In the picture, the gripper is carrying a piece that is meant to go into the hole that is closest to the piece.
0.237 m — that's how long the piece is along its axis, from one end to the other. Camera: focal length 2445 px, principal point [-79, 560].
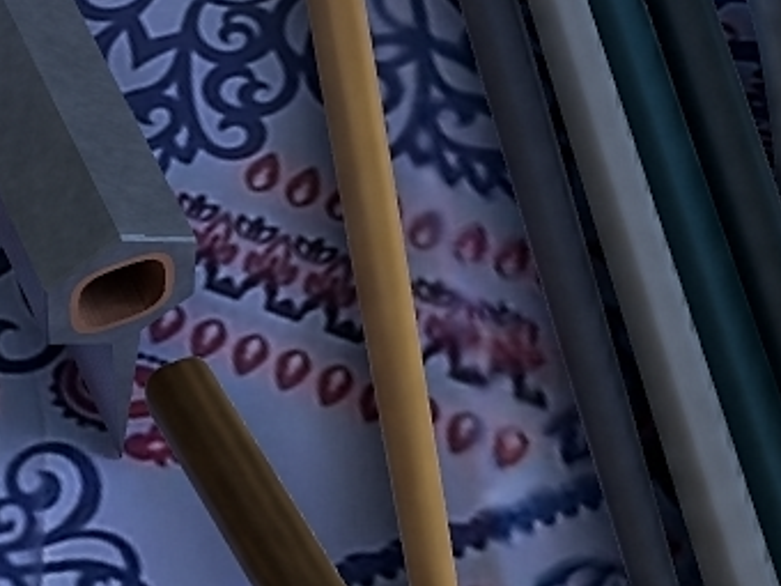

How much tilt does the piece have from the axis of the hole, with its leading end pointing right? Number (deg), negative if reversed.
-4.0
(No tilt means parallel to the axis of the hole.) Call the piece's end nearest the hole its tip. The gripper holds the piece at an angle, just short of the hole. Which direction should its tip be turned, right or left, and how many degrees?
Right, 4.0 degrees
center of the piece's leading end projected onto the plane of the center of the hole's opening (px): [138, 309]
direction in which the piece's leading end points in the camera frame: [-0.34, -0.71, 0.62]
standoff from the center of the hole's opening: 9.4 mm
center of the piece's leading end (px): [173, 380]
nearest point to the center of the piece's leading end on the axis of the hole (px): [157, 365]
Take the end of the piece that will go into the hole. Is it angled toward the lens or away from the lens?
Away from the lens
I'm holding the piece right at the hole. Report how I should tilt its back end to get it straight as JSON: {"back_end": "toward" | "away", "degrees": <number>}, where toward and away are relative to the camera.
{"back_end": "away", "degrees": 10.1}
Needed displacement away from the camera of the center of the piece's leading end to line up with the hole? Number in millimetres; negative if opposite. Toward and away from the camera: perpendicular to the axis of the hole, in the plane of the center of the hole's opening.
-4.4
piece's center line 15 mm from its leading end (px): [235, 482]
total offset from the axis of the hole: 4.4 mm
